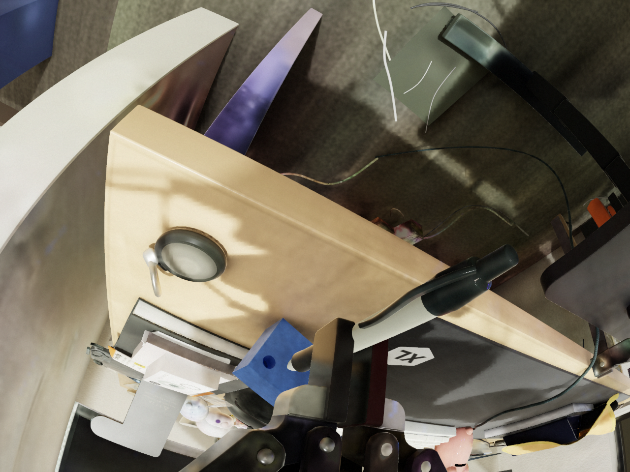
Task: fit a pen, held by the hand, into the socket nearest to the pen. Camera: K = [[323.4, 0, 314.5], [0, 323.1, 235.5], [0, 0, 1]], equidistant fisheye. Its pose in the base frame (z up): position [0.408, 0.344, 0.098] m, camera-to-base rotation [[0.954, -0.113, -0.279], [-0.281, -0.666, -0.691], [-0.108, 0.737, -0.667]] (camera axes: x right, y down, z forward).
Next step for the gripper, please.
Swing the pen's rear end 10° farther from the camera, pivoting on its leading end. Move the pen 8 mm up in the image and 1 mm closer to the camera. Then push it straight in.

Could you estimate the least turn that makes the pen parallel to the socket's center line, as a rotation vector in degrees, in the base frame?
[-4, 5, -8]

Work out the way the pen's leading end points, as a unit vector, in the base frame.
[-0.66, -0.75, -0.11]

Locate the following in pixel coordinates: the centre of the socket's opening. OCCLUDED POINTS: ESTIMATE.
(269, 362)

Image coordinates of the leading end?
(289, 366)

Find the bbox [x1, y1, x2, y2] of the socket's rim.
[262, 355, 275, 368]

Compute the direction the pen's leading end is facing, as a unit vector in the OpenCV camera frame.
[-0.41, 0.49, 0.77]

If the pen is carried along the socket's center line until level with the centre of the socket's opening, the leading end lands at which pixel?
(275, 372)

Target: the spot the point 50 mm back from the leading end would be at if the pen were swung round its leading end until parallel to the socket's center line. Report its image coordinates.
(344, 343)
